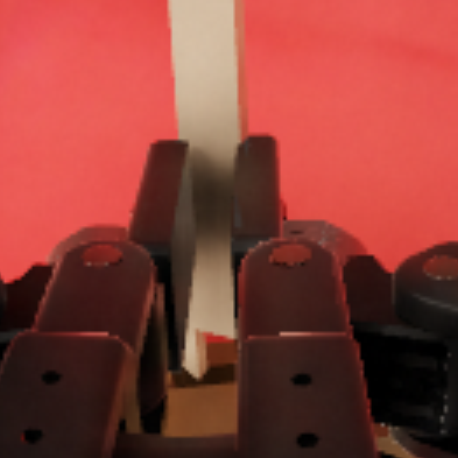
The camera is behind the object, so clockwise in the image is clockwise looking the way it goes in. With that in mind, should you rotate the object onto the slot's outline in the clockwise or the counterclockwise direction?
Rotate it in the counterclockwise direction.

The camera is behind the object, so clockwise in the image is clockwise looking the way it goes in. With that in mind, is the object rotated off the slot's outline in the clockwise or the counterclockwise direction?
It's rotated off in the clockwise direction.

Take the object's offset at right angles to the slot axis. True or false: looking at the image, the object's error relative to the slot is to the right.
False

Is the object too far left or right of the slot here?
left

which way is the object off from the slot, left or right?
left

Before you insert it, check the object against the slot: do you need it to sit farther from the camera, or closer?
Farther

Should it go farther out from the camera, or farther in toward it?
Farther out from the camera, 3.0 mm.

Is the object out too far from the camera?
No

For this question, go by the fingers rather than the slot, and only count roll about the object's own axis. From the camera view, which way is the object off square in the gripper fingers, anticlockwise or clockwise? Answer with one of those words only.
clockwise

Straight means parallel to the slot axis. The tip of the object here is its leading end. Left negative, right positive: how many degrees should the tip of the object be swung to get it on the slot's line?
8°
